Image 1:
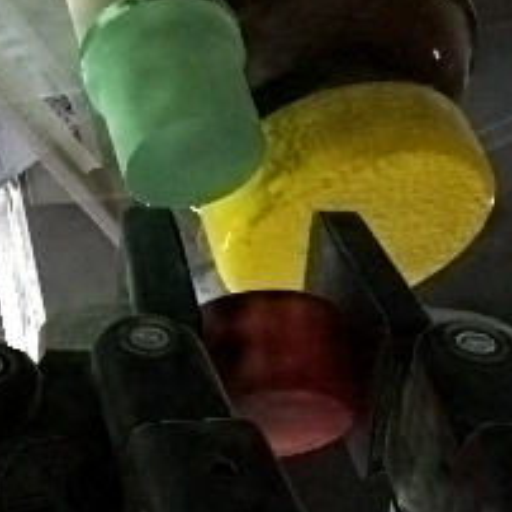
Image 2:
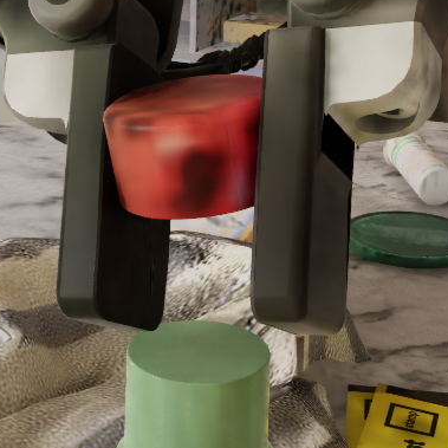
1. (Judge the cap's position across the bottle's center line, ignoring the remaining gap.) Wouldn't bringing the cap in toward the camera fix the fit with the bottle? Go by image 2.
No

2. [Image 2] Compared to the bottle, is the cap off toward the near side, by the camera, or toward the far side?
Toward the near side, 4.0 mm.

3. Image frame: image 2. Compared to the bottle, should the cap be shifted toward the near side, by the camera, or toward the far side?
Toward the far side, 4.0 mm.

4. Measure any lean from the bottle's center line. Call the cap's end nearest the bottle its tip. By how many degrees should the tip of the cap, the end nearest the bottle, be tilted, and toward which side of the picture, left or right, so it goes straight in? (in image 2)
9° to the left
